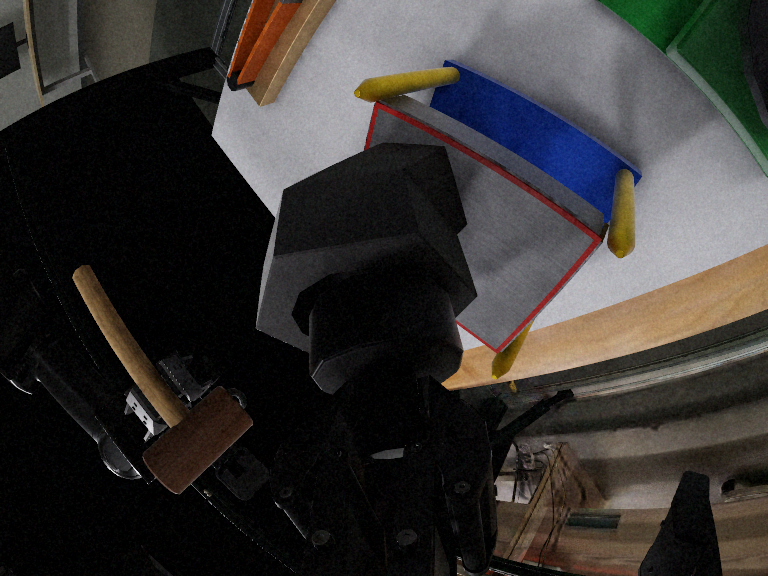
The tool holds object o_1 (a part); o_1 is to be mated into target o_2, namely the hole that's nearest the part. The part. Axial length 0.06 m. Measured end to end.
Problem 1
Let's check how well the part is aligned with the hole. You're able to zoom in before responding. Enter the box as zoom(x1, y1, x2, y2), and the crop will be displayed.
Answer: zoom(170, 170, 470, 470)
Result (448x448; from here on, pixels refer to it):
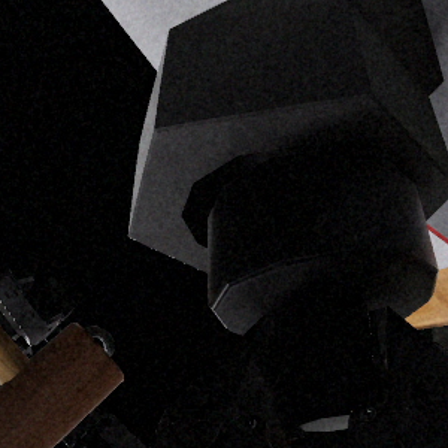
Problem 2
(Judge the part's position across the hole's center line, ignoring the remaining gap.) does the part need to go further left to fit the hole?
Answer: yes
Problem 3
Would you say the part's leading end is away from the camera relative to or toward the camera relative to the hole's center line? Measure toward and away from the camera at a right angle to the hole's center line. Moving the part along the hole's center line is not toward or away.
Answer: Toward
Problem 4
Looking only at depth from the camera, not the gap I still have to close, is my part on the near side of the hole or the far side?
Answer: It's on the near side.
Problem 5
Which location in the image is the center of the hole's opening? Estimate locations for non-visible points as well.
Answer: (289, 216)
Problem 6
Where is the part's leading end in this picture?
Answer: (313, 211)
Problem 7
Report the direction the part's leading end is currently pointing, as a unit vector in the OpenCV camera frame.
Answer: [-0.12, -0.79, 0.60]
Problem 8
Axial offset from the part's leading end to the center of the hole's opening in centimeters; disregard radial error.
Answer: 0.22 cm
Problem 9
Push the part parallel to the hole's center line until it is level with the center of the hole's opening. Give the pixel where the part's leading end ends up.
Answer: (312, 205)
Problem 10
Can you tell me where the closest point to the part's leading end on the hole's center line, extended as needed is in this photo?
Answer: (290, 222)
